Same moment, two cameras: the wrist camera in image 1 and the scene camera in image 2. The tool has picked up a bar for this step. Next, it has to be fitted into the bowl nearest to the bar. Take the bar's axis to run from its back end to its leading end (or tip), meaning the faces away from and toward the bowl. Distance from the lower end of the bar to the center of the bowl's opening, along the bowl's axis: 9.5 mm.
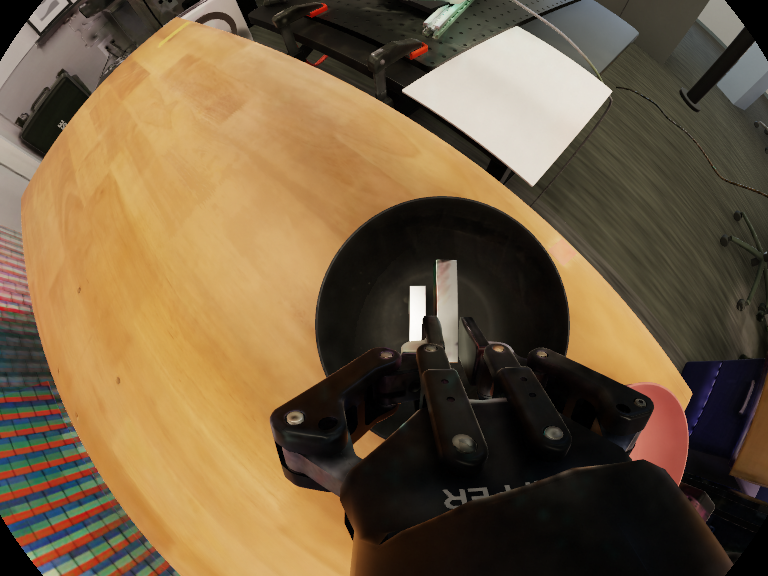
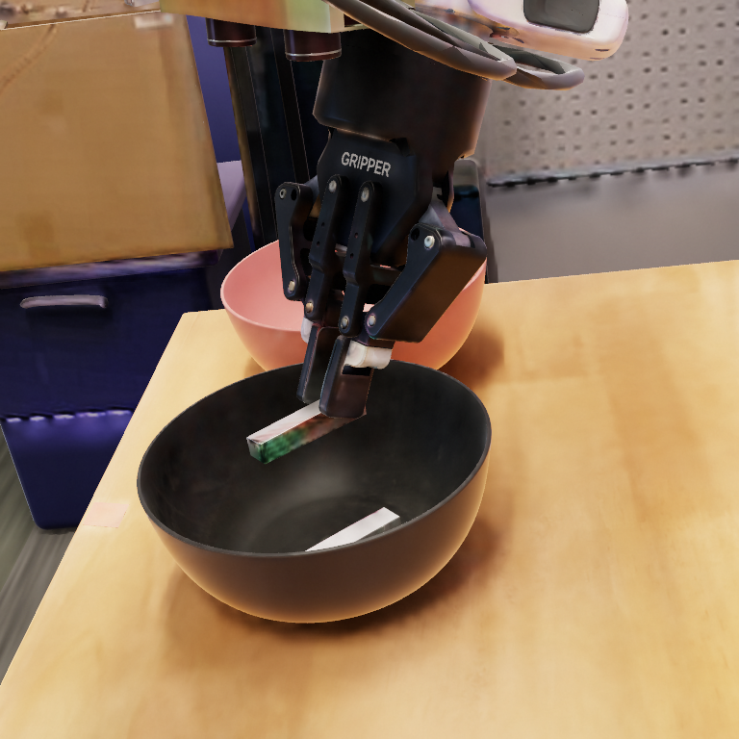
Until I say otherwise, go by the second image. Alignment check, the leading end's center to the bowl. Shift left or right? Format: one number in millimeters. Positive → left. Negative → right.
-1
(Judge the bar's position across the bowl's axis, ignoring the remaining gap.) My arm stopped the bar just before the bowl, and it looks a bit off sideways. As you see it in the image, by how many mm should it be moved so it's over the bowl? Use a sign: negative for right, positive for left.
-1 mm
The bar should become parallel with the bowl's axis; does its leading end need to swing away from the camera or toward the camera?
away
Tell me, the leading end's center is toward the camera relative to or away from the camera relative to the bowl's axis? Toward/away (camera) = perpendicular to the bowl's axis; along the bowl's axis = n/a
toward
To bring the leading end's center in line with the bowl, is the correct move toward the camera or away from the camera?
away
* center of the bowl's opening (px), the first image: x=451, y=320
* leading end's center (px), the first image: x=443, y=312
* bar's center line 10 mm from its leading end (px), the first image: x=447, y=310
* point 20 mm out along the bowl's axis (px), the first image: x=456, y=317
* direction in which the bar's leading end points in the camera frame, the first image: [0.02, 0.18, 0.98]
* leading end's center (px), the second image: x=309, y=434
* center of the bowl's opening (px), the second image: x=313, y=443
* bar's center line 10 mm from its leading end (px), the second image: x=306, y=416
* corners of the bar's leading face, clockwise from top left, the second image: x=250, y=455, x=351, y=406, x=366, y=414, x=264, y=465
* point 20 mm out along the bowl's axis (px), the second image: x=306, y=407
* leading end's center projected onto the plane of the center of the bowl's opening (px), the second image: x=313, y=451
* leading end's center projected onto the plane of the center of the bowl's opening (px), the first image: x=441, y=313
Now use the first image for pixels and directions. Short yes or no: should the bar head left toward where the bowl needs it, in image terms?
No
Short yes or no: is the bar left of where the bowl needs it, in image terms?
Yes
